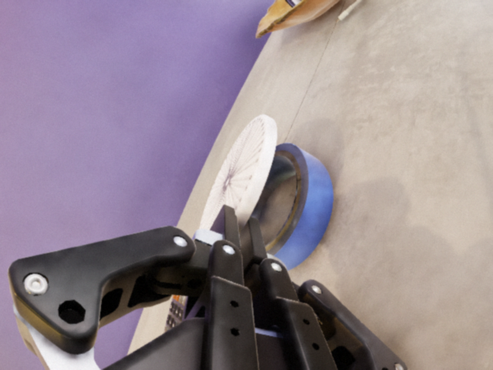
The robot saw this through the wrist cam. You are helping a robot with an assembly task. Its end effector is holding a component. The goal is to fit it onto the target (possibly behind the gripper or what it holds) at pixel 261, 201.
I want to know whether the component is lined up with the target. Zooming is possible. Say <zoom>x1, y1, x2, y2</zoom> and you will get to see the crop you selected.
<zoom>110, 30, 380, 300</zoom>
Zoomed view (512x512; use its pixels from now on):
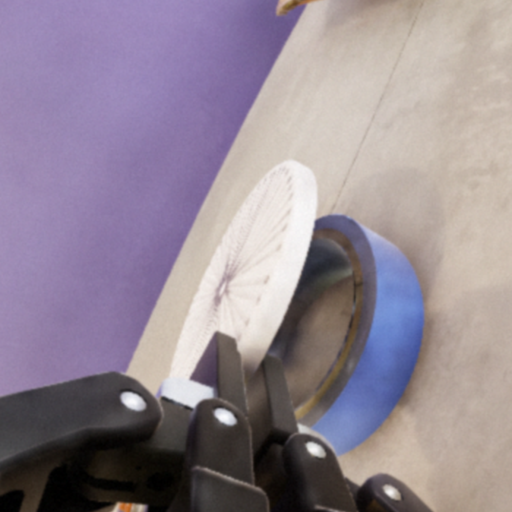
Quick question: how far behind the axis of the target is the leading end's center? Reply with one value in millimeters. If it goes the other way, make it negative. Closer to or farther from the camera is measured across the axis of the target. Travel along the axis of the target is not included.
-2
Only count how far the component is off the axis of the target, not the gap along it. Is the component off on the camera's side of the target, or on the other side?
the camera's side
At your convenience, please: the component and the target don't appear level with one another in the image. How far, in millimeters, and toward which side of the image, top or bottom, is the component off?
Toward the top, 2 mm
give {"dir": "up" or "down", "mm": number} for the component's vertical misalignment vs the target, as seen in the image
{"dir": "up", "mm": 2}
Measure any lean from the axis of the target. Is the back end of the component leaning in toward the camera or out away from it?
away
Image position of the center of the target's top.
(286, 324)
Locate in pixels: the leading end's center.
(241, 297)
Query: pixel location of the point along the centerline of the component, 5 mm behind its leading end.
(229, 292)
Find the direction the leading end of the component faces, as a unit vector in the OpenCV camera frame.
[0.88, 0.40, 0.28]
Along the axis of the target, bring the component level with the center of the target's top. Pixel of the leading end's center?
(291, 320)
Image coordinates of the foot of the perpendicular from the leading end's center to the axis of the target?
(237, 302)
